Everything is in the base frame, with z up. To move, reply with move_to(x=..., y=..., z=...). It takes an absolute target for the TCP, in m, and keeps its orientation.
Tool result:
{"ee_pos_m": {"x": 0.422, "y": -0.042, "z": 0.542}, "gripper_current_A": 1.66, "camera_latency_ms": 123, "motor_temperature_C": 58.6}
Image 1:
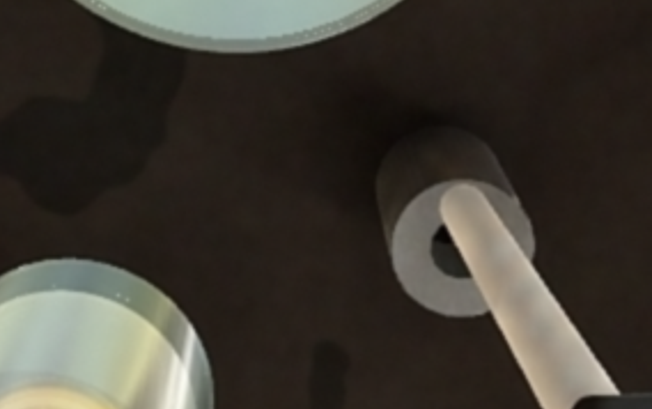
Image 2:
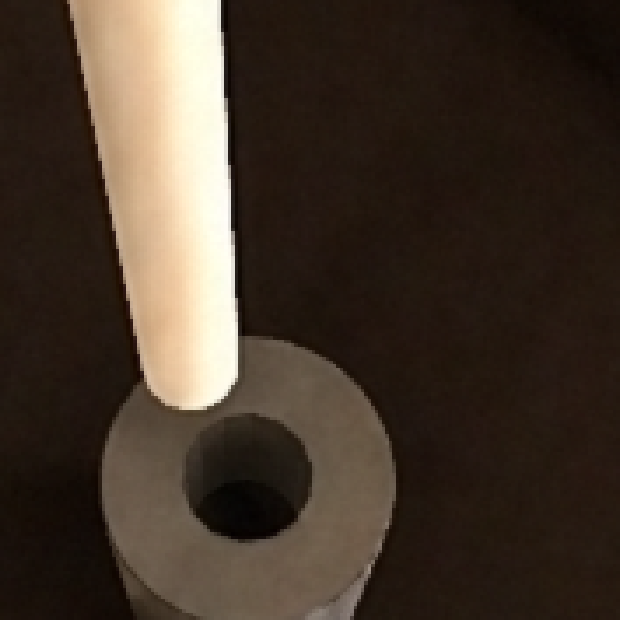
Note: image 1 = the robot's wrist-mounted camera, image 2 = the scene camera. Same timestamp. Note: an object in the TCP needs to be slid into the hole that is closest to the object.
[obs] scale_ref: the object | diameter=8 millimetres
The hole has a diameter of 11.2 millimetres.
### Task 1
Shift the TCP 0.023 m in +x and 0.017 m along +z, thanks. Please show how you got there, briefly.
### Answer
Now at {"x": 0.422, "y": -0.042, "z": 0.542}
Move by {"x": 0.023, "y": 0.000, "z": 0.017}
x: 0.422 + 0.023 = 0.445
y: -0.042 + 0.000 = -0.042
z: 0.542 + 0.017 = 0.559
Answer: move_to(x=0.445, y=-0.042, z=0.559)
